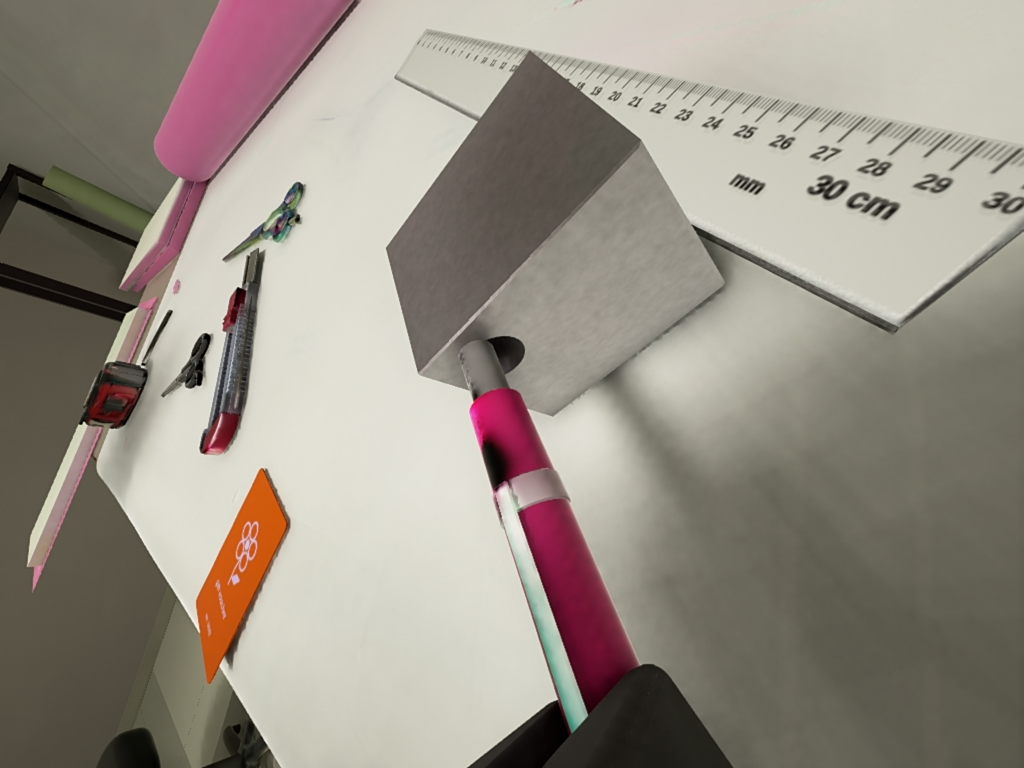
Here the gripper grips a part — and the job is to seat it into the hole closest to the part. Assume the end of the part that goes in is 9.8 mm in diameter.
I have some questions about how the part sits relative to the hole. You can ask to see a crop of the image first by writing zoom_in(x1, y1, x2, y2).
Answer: zoom_in(330, 240, 570, 480)
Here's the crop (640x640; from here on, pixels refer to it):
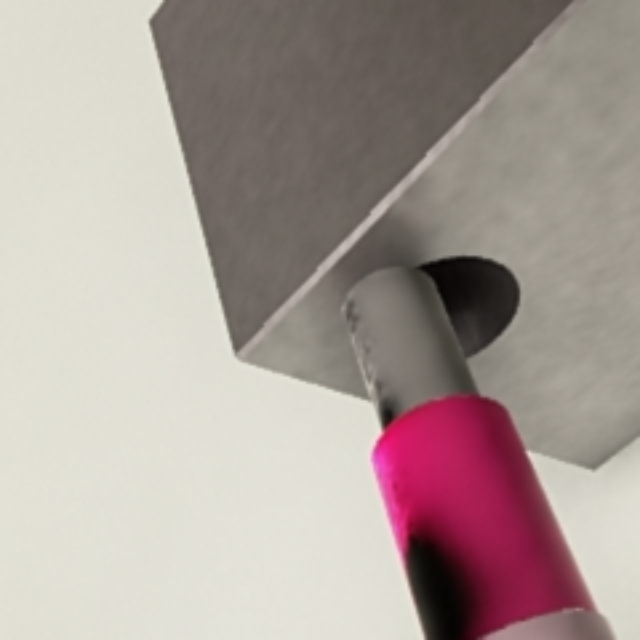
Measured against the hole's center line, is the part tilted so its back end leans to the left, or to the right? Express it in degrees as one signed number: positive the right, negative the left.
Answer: 0
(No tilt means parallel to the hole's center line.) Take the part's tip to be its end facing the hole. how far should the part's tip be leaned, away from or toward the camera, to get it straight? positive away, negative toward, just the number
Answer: -2°
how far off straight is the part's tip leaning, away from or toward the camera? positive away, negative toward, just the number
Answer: +2°
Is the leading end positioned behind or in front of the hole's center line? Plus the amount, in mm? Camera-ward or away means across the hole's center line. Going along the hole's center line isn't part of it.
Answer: In front, 4.8 mm
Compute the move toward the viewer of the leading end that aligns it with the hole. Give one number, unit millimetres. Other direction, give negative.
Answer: -4.8
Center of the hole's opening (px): (441, 317)
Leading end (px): (387, 296)
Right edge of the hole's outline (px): (519, 286)
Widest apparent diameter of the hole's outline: 169 px
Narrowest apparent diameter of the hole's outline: 104 px
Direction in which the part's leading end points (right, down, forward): [-0.32, -0.75, 0.58]
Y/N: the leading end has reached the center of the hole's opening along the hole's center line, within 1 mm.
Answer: Yes
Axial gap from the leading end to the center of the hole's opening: 0.2 mm
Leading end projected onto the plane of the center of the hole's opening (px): (387, 295)
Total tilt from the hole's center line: 2 degrees
